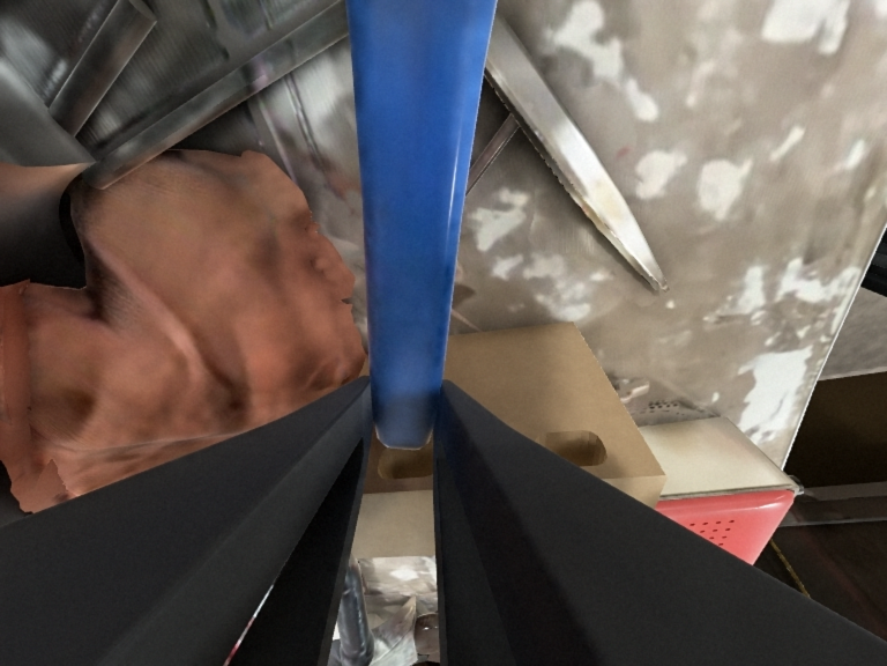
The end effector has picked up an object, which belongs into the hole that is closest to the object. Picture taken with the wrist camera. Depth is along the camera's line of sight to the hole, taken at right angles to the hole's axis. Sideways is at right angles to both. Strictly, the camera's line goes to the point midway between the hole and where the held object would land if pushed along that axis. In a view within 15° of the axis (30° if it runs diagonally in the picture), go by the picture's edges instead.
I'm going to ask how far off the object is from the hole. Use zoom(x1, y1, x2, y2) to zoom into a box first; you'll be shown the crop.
zoom(210, 270, 520, 580)
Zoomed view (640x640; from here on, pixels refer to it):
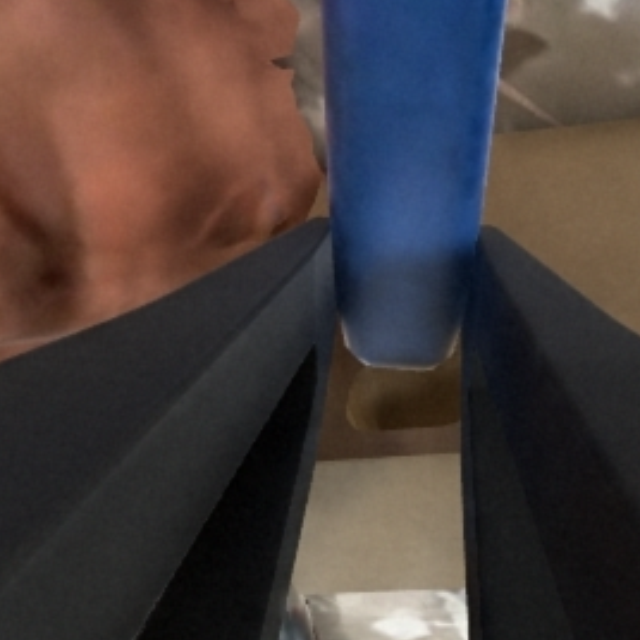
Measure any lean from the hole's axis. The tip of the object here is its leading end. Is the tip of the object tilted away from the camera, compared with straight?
Yes
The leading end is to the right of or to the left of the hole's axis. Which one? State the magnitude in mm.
0 mm
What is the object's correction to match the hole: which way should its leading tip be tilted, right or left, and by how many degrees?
Right, 11 degrees
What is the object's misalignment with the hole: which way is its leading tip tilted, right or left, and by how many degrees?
Left, 11 degrees
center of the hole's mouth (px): x=410, y=391
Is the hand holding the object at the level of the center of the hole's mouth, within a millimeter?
no
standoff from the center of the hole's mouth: 9 mm
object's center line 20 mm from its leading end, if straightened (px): x=362, y=244
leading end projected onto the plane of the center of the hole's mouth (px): x=414, y=391
